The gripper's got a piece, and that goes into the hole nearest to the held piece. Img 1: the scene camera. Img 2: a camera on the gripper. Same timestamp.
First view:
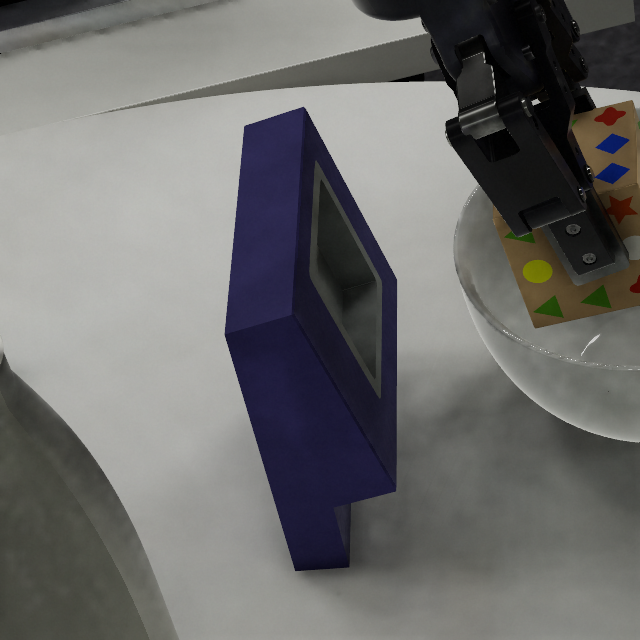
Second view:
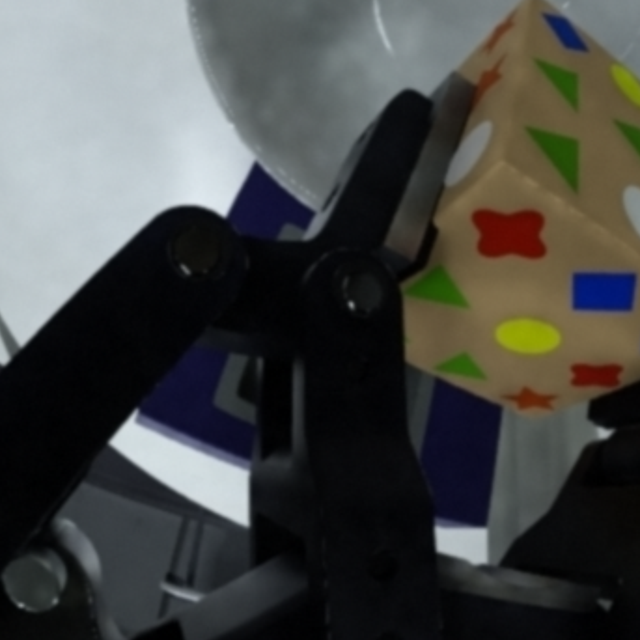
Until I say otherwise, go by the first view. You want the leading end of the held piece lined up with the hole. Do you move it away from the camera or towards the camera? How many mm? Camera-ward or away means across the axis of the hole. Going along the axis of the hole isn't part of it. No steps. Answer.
0.4 mm away
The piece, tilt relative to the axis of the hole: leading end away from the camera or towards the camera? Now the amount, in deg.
2 degrees towards
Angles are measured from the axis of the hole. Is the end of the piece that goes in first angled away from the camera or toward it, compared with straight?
toward
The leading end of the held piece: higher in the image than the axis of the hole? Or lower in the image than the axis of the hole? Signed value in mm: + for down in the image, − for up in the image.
0.4
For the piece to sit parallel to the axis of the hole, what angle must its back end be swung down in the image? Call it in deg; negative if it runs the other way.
-3
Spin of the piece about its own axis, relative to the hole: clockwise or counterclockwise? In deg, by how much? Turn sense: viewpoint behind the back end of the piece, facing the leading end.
4 degrees clockwise
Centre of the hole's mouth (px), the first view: [347, 279]
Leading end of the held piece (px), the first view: [511, 231]
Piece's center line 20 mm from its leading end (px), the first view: [563, 219]
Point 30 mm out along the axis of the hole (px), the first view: [420, 257]
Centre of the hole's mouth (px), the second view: [345, 349]
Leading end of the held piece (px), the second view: [458, 276]
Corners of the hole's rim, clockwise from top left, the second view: [293, 240], [434, 308], [404, 459], [234, 396]
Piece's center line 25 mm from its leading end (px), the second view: [528, 224]
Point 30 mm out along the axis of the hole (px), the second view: [386, 322]
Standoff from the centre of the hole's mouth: 66.2 mm
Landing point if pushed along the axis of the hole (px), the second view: [346, 350]
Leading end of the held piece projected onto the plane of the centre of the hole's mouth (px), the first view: [347, 280]
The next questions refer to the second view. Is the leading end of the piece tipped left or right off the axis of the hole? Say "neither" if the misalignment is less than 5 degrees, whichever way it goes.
neither
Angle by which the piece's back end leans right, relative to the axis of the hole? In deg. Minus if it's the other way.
1
